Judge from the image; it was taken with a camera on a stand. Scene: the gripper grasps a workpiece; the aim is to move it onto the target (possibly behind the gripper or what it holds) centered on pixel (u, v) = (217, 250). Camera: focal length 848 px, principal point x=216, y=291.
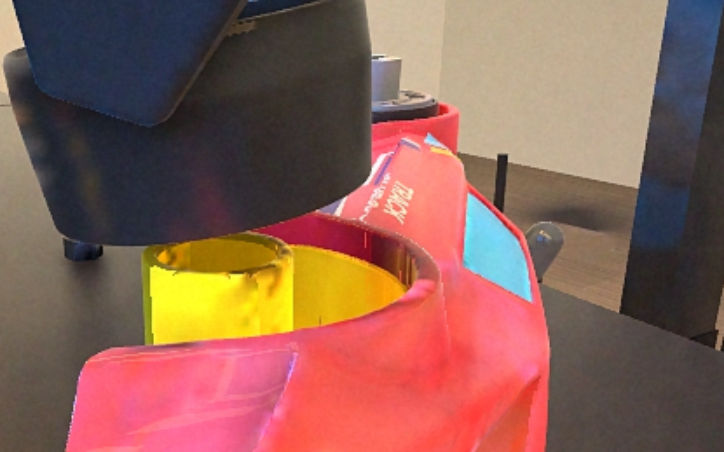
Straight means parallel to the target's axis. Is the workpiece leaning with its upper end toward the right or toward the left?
Its upper end is leaning toward the left.

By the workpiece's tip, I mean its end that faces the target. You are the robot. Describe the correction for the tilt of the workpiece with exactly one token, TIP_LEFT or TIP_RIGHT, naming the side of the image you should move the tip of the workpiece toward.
TIP_LEFT

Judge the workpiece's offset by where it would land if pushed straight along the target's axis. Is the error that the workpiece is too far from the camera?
Yes
